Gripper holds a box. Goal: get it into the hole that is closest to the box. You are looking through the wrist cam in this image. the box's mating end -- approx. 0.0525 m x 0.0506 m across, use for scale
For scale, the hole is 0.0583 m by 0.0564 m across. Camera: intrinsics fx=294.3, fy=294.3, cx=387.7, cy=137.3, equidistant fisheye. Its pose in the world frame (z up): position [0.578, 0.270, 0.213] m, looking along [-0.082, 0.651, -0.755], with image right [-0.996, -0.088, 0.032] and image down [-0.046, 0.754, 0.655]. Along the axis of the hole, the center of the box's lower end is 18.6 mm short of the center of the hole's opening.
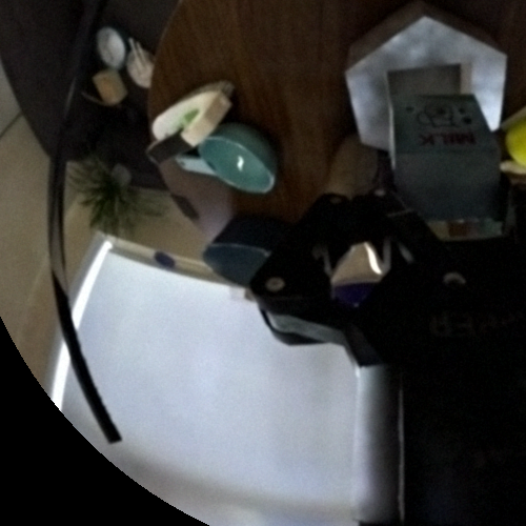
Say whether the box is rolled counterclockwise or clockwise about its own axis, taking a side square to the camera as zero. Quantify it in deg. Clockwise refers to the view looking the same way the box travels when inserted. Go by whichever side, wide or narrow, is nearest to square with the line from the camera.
Clockwise, 14.9°
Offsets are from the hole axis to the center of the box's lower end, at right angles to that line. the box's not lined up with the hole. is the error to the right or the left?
to the left
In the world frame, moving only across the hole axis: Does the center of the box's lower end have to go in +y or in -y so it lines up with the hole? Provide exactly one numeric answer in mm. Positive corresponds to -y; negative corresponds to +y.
5.8
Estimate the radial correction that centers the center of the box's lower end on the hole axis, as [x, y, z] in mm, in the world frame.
[-2.1, -5.8, 0.0]
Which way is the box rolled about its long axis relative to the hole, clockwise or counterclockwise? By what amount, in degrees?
Clockwise, 7.2°
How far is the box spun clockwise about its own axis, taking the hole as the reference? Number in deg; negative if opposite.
7.2
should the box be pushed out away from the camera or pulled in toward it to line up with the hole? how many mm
pulled in toward the camera, 4.6 mm
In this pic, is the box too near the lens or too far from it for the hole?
Too far
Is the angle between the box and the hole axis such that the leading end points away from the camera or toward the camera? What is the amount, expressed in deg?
Away, 0.8°
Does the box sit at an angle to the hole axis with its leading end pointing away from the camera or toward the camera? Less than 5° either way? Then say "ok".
ok
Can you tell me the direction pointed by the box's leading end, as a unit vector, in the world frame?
[-0.01, 0.01, -1.00]
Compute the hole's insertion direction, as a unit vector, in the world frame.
[0.00, 0.00, -1.00]
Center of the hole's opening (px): (430, 102)
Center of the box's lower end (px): (429, 125)
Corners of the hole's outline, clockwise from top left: (383, 71), (472, 62), (469, 128), (393, 137)
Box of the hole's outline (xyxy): [383, 62, 472, 137]
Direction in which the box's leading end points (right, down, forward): [-0.03, -0.65, 0.76]
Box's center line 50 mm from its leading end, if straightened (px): (442, 184)
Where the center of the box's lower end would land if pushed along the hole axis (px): (426, 108)
